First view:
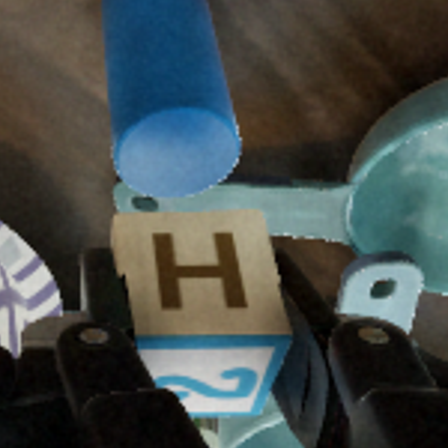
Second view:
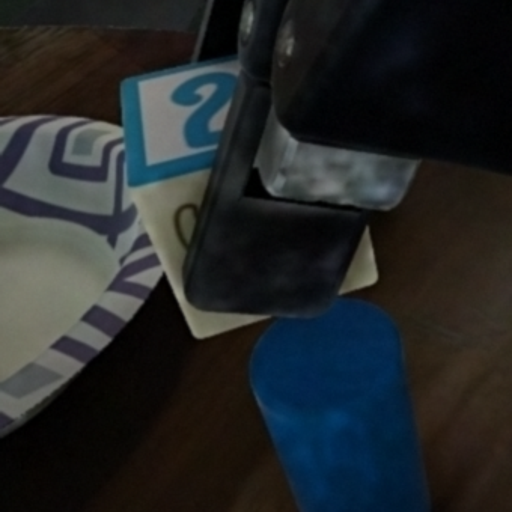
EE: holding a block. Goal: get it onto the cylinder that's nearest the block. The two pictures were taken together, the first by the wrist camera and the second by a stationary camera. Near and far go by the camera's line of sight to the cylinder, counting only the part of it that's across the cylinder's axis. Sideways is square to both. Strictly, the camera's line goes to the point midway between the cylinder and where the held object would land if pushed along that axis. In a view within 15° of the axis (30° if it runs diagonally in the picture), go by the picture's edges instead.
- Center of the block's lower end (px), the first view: (179, 254)
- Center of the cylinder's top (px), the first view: (176, 157)
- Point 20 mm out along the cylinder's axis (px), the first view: (187, 222)
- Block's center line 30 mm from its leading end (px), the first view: (197, 377)
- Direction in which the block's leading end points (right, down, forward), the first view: [-0.01, -0.78, 0.63]
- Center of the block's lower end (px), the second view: (273, 253)
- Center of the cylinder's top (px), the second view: (325, 351)
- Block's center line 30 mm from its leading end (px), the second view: (226, 107)
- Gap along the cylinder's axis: 25.6 mm
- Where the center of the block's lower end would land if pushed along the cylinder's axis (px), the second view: (303, 350)
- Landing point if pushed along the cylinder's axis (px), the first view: (166, 169)

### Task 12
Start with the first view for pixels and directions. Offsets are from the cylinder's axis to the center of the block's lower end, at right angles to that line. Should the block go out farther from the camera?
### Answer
No

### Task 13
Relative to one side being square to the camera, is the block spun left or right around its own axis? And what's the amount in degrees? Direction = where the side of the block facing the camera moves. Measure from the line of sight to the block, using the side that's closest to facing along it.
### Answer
Right, 11°

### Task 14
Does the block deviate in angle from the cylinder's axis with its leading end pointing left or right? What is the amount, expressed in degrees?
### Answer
0°
